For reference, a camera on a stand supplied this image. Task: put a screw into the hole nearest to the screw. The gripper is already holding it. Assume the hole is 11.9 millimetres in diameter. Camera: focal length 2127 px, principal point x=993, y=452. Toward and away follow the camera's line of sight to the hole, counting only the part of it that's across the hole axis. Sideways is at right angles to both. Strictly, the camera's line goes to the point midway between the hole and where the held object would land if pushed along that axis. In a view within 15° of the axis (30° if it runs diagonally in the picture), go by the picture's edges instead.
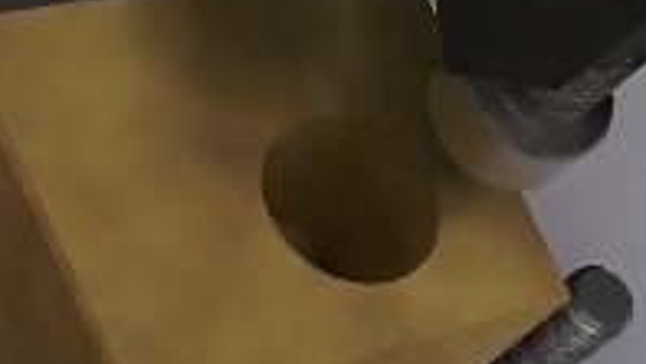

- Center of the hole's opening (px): x=352, y=198
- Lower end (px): x=498, y=119
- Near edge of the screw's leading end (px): x=451, y=165
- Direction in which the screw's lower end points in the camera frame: [-0.63, 0.27, 0.73]
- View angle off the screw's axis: 36°
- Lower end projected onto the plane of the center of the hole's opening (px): x=432, y=182
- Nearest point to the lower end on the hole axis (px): x=416, y=134

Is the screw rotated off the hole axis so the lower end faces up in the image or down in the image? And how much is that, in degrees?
Up, 2°

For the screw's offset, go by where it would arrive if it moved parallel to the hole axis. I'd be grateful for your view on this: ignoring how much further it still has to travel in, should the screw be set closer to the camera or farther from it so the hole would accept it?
closer

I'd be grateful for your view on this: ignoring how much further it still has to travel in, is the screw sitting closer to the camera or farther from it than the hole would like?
farther

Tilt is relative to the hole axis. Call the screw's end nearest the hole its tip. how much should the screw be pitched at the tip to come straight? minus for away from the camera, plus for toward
+4°

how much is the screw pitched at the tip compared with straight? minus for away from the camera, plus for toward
-4°
